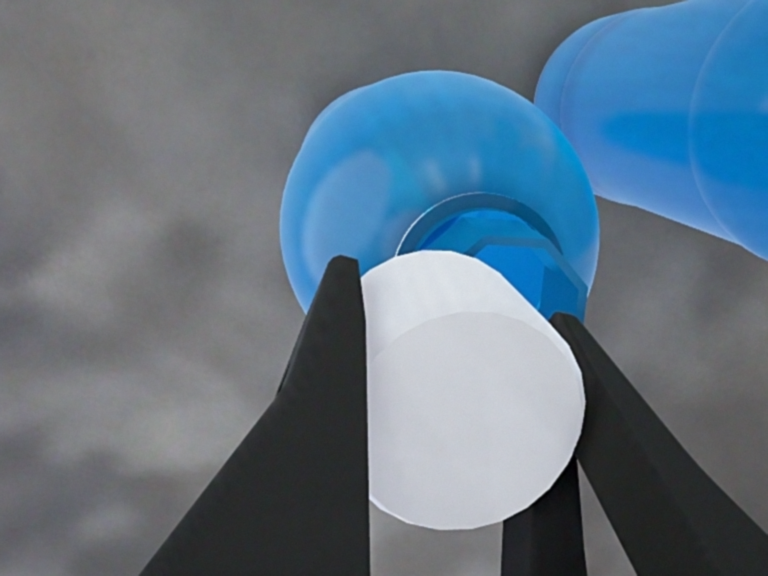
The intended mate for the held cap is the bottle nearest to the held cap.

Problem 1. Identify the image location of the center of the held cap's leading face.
(428,352)
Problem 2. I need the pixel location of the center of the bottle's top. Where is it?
(508,313)
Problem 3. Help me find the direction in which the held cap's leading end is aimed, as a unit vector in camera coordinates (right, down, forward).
[-0.14, -0.28, 0.95]
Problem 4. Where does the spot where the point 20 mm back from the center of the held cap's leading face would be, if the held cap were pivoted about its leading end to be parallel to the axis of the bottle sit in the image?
(448,399)
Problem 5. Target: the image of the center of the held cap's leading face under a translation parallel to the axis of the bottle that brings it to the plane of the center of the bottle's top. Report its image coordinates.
(423,340)
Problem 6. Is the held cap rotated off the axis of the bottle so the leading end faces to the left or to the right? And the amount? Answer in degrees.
left, 4 degrees
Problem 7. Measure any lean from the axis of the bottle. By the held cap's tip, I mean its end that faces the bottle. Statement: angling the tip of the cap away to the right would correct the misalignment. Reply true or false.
true
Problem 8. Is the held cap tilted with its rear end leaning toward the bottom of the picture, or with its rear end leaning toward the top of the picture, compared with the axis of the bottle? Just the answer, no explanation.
down
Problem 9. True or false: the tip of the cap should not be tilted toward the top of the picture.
True
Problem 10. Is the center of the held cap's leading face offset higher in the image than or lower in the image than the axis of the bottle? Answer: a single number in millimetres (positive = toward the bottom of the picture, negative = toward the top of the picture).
+4.0
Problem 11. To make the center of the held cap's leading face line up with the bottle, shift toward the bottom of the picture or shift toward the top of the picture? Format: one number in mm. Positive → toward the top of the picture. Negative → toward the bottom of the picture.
+4.0
